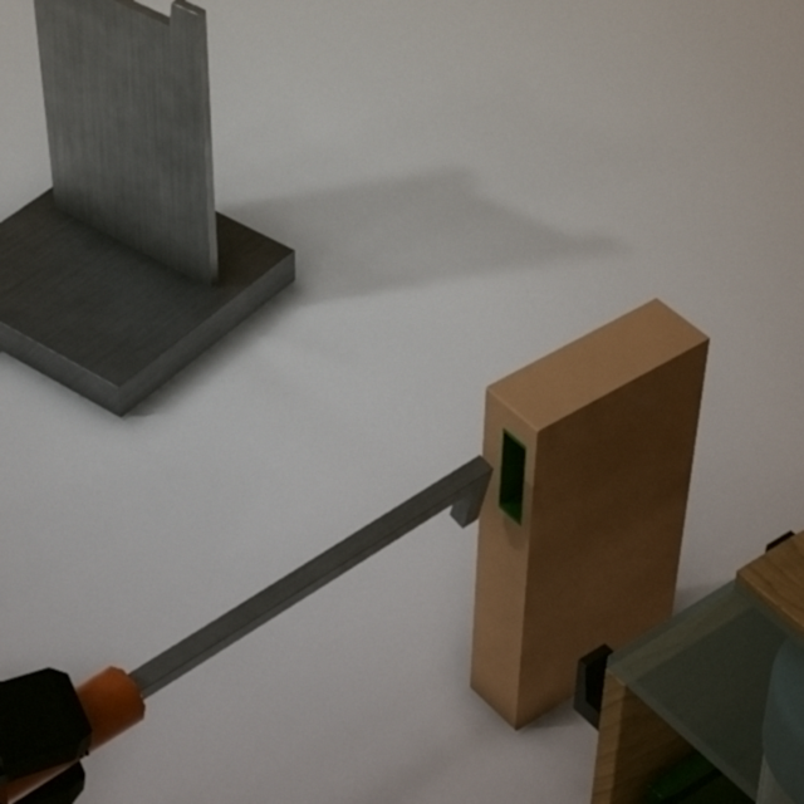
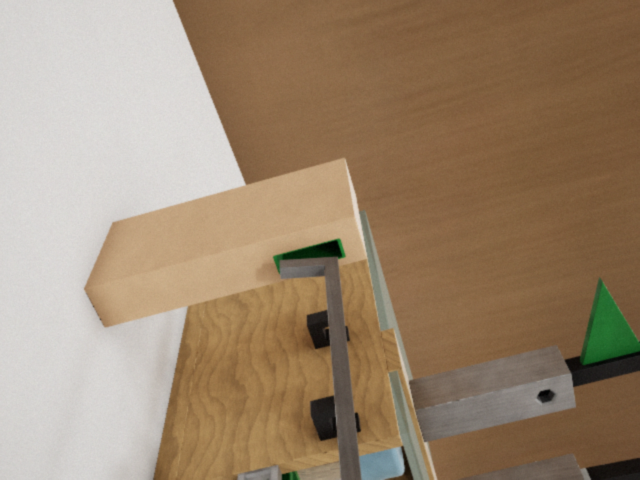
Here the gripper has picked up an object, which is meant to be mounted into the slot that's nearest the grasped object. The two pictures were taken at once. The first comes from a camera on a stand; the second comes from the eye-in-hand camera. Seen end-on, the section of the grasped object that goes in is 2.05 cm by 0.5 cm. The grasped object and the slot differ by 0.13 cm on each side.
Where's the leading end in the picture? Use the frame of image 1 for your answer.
x=479, y=486

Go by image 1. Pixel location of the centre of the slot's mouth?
x=512, y=477

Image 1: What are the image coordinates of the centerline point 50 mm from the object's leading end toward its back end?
x=311, y=593

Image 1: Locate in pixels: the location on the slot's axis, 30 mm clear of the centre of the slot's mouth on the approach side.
x=409, y=533

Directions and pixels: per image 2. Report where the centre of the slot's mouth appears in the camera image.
x=309, y=256

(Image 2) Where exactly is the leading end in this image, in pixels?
x=309, y=263

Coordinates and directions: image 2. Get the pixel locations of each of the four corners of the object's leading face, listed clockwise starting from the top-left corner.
x=279, y=259, x=337, y=256, x=338, y=267, x=280, y=271

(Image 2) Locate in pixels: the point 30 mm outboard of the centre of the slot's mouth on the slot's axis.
x=311, y=303

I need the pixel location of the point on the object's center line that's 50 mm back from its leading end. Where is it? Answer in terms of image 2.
x=313, y=359

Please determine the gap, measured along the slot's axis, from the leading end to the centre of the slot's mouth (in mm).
8.2 mm

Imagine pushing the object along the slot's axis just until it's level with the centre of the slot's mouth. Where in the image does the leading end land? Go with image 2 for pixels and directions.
x=308, y=251

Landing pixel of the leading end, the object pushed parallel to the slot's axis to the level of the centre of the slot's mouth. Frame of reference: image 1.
x=506, y=471

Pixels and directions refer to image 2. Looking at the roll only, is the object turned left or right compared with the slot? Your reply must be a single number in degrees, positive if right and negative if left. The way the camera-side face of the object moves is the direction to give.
13

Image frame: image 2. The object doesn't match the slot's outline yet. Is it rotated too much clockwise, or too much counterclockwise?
It's rotated too much clockwise.

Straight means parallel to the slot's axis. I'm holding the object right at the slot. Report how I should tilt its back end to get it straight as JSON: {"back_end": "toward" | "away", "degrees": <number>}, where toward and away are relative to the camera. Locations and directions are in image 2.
{"back_end": "toward", "degrees": 3}

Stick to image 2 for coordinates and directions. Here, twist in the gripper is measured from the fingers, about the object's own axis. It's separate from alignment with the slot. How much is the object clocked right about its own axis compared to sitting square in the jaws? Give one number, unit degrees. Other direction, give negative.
-1

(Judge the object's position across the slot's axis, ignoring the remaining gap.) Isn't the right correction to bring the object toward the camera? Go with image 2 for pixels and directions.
No

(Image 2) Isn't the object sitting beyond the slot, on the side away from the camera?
No

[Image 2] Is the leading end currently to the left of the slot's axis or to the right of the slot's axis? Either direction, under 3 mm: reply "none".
none

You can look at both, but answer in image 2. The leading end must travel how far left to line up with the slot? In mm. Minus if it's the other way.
-0.2

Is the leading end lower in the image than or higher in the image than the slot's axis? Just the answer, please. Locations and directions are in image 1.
higher

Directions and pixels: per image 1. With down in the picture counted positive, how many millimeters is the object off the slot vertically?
-1.7 mm
